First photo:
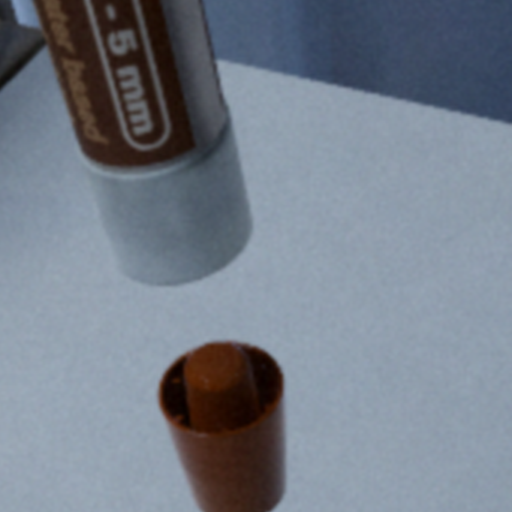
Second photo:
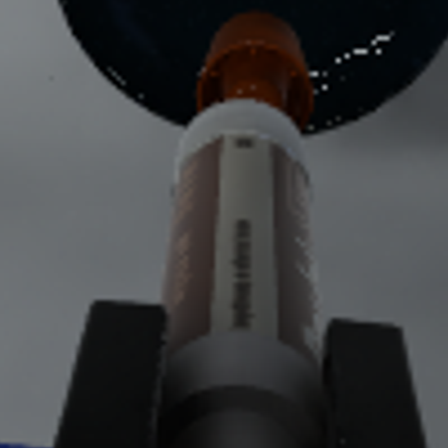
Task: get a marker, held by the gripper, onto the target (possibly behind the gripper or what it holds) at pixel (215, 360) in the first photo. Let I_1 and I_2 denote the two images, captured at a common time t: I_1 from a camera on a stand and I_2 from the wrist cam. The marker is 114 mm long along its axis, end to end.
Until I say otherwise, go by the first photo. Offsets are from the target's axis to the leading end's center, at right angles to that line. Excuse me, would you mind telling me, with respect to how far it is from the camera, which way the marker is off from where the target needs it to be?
Too near the camera

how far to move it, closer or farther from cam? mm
farther, 1.1 mm

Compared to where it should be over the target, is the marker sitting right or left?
left

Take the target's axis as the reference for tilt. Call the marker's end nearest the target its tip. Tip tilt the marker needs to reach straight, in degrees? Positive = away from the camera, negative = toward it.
+3°

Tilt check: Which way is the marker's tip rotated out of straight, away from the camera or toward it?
The tip is rotated 3° toward the camera.

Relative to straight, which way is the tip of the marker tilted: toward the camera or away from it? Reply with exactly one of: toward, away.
toward

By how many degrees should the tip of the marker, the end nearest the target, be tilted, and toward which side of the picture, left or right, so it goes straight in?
3° to the left

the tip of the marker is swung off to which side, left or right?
right
